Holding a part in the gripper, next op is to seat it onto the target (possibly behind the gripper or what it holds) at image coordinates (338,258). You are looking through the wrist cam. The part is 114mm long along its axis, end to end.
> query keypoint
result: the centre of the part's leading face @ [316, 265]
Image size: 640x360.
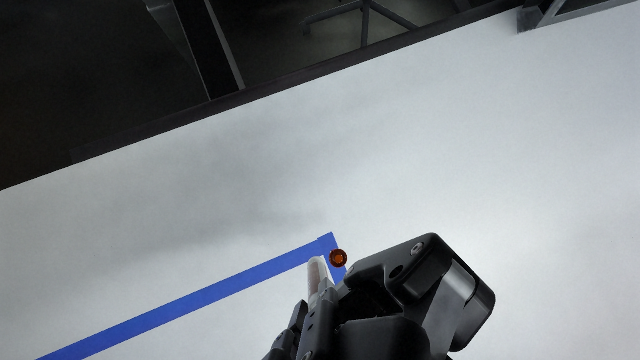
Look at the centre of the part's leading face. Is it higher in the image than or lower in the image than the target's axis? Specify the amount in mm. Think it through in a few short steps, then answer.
Leading end at [316, 265], target at [338, 258]
Gap along the axis ≈ 7.2 mm
Pushed straight on, it lands at [315, 263]
Its miss has a component of 4.8 px down in the image
Scale that way ≈ 1.04 px/mm
Offset = 4.8 / 1.04 = 4.6 mm
Final answer: Lower, 4.6 mm
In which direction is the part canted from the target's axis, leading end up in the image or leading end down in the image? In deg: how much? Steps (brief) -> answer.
Leading end at [316, 265]
30 mm back along its center line: [317, 276]
If it were straight, that would be at [317, 271]
The difference has a component of 5.0 px down in the image
At about 1.23 px/mm, that's 5.0 / 1.23 = 4.1 mm
Its tail end leans asin(4.1 / 30) = 8° that way, so its leading end points up in the image
Final answer: Up, 8 deg
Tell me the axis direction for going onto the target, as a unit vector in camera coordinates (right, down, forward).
[-0.05, 0.16, 0.99]
